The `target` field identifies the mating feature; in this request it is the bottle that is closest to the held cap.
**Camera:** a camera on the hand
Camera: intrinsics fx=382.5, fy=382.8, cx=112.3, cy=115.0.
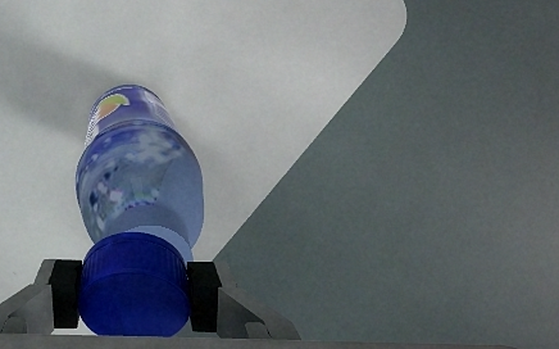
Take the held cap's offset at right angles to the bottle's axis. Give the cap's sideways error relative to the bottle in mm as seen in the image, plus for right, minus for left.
-7 mm
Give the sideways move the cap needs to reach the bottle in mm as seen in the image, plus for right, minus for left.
+7 mm
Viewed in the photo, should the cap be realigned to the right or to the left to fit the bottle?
Right
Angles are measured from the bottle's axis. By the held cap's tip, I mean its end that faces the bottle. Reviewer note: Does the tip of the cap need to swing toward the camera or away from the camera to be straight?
The tip needs to swing 10° away from the camera.
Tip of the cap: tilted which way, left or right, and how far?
3° to the right
